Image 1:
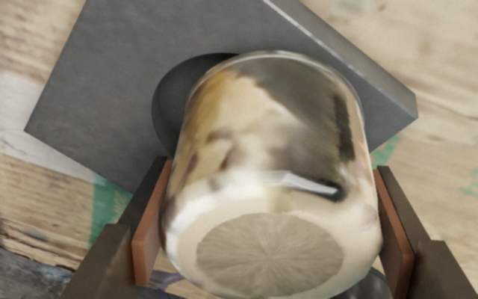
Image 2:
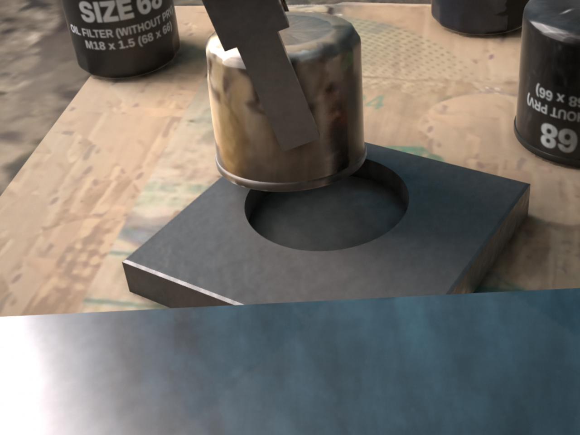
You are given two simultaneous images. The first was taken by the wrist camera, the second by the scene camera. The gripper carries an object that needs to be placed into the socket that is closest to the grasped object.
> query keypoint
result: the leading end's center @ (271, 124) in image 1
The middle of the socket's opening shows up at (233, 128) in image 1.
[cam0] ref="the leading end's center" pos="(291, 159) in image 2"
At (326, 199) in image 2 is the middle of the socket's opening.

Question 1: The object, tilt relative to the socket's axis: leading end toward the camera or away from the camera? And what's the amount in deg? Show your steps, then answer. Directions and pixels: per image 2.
Leading end at (291, 159)
50 mm back along its center line: (283, 53)
If it were straight, that would be at (280, 59)
The difference has a component of 6.7 px away from the camera
At about 1.06 px/mm, that's 6.7 / 1.06 = 6.3 mm
Its rear end leans asin(6.3 / 50) = 7° that way, so its leading end points toward the camera
=> 7° toward
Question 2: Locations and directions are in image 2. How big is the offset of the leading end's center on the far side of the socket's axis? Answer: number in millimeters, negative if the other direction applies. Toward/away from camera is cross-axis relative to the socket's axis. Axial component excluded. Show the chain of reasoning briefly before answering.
Image 2: leading end at (291, 159), socket at (326, 199)
Image 1: leading end at (271, 124), socket at (233, 128)
Let g be the gap along the axis, d the offset away from image 2's camera, and s the offset to the right in image 2
s ≈ -13.8 mm
In image 2 it looks 19.1 mm out along the axis: 0.82 g + 0.58 d + 0.01 s = 19.1
In image 1 it looks 13.4 mm across the axis (right is positive): 0.97 d + 0.25 s = 13.4
Solving: g = 11.2 mm, d = 17.4 mm
=> +17.4
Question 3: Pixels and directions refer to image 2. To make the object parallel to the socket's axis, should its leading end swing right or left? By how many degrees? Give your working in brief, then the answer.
Leading end at (291, 159)
50 mm back along its center line: (283, 53)
If it were straight, that would be at (280, 59)
The difference has a component of 2.9 px right
At about 2.38 px/mm, that's 2.9 / 2.38 = 1.2 mm
Its rear end leans asin(1.2 / 50) = 1° that way, so its leading end points left
=> 1° right
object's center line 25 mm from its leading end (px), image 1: (270, 171)
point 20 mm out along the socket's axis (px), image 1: (223, 160)
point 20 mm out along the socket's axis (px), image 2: (323, 161)
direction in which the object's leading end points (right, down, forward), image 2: [0.07, 0.87, 0.48]
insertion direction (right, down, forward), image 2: [0.09, 0.80, 0.59]
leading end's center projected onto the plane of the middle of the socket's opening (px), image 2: (293, 180)
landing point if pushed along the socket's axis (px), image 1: (275, 106)
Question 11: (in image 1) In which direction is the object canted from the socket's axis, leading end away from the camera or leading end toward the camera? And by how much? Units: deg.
0°
